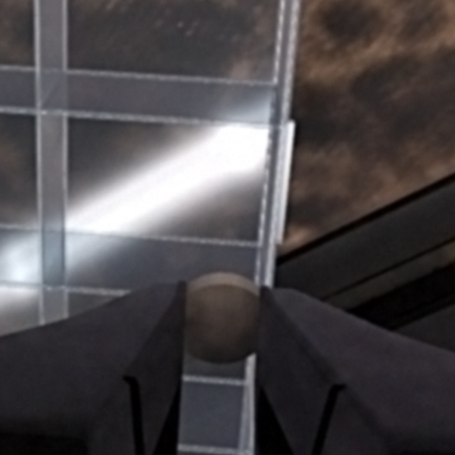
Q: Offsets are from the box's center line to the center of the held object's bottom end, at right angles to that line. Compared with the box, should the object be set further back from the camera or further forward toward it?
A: Further forward
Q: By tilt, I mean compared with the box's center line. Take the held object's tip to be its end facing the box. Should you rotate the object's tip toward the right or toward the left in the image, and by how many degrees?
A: Toward the right, 4°
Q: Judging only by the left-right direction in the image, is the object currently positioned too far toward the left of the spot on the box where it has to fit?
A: No
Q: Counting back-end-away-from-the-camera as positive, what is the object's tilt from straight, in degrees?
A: 7 degrees
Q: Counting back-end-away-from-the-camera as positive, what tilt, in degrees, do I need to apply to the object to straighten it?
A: -7 degrees
